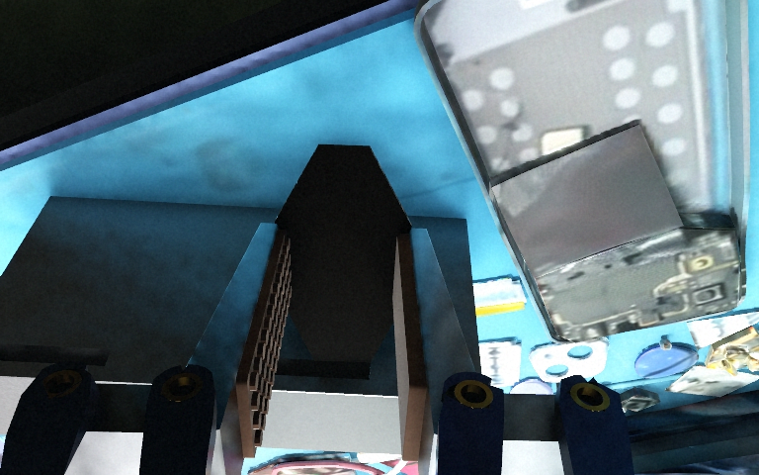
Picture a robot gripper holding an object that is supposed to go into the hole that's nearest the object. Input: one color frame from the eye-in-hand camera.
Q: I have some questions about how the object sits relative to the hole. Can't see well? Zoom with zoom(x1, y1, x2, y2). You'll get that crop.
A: zoom(100, 65, 510, 475)
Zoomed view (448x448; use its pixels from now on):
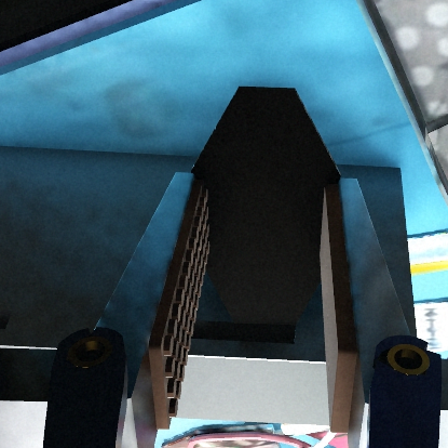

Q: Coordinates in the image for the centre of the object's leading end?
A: (265, 321)

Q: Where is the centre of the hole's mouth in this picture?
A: (228, 331)

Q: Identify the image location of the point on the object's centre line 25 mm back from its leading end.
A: (265, 241)

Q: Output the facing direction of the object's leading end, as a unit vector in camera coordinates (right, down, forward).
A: [-0.04, 0.88, 0.48]

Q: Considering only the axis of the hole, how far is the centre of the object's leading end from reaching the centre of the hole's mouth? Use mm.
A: 4.2 mm

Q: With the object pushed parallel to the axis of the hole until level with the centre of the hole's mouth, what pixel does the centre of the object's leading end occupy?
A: (265, 330)

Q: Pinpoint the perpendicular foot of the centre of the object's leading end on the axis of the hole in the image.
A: (227, 322)

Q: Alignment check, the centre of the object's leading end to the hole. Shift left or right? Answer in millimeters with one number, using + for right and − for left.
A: -9.8

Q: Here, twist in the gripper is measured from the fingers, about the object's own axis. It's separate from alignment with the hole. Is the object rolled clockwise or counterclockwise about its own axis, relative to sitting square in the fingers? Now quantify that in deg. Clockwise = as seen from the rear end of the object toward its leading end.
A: 1° clockwise

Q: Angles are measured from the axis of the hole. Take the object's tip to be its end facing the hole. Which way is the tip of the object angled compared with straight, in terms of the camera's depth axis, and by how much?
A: Toward the camera, 18°

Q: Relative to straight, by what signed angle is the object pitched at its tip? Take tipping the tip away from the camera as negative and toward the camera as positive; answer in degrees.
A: +18°

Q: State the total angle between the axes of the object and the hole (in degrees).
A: 18
